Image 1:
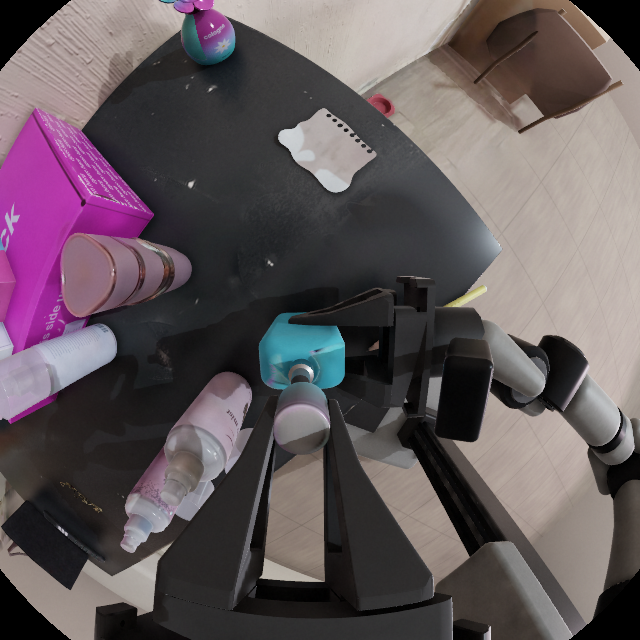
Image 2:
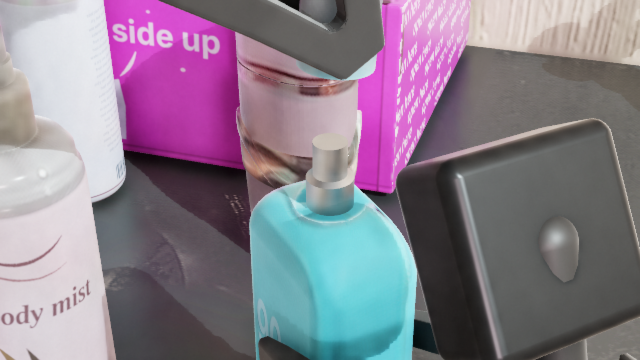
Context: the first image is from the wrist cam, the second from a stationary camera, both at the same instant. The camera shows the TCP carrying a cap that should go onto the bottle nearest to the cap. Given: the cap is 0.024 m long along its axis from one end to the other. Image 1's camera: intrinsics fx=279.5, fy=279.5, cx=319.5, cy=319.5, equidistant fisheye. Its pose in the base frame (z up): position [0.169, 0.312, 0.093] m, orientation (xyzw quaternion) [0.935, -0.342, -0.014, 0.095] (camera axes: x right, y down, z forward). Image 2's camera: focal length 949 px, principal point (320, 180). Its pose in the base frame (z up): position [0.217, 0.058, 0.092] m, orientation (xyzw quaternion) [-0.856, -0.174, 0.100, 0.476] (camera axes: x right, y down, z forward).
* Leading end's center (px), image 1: (302, 404)
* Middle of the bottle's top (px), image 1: (300, 384)
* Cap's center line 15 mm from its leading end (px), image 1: (301, 420)
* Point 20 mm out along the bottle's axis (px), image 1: (299, 402)
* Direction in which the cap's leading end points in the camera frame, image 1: [-0.04, -0.10, 0.99]
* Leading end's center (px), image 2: (335, 64)
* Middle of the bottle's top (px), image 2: (330, 141)
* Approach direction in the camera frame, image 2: [0.01, 0.85, 0.53]
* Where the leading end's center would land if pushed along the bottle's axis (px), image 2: (335, 143)
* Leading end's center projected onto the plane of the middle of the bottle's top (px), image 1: (303, 382)
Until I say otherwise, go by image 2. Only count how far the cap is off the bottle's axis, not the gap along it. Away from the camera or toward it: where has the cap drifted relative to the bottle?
Toward it
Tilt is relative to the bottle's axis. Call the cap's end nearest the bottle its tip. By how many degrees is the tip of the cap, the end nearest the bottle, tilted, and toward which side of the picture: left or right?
4.5° to the left
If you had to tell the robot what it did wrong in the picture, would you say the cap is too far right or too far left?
I'd say it's too far right.
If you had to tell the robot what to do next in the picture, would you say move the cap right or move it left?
I'd say move it left.
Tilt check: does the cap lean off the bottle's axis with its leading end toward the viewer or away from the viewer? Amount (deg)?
2.5° toward
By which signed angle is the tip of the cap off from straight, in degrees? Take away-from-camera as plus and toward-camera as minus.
-2.5°
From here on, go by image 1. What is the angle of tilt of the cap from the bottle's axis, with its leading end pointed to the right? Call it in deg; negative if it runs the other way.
0.5
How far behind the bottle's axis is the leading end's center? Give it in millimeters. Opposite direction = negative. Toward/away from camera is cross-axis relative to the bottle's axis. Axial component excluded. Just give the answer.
-0.8
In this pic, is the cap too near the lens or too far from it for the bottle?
Too near
